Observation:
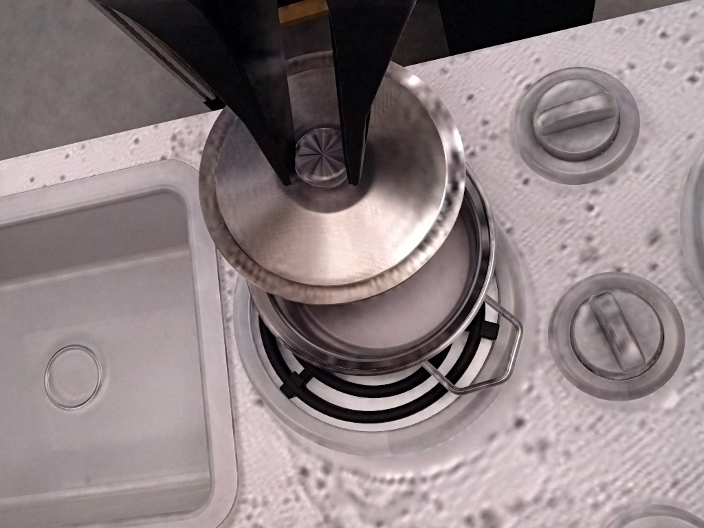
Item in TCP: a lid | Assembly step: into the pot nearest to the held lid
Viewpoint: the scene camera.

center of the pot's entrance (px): (364, 244)
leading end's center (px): (329, 172)
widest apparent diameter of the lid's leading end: 269 px
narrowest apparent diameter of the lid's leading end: 250 px
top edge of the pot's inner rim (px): (364, 126)
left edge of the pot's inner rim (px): (247, 250)
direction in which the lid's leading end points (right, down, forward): [0.11, 0.23, 0.97]
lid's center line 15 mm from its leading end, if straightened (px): (317, 159)
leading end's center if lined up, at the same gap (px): (342, 225)

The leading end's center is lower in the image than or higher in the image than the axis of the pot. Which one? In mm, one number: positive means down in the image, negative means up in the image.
-19.3

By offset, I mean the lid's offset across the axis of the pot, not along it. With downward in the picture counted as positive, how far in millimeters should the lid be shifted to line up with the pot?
+19.3 mm

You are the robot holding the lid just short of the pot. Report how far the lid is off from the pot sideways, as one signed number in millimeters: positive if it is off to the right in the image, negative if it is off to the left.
-4.8 mm

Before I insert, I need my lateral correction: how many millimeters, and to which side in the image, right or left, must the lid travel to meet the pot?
4.8 mm, right

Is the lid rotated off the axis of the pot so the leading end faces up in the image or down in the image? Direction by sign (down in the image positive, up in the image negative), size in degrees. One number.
4

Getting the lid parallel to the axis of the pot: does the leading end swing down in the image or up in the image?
up

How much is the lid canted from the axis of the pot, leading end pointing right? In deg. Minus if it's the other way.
-7

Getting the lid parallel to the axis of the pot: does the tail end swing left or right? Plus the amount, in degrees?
left, 7 deg
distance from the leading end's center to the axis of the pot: 19.9 mm
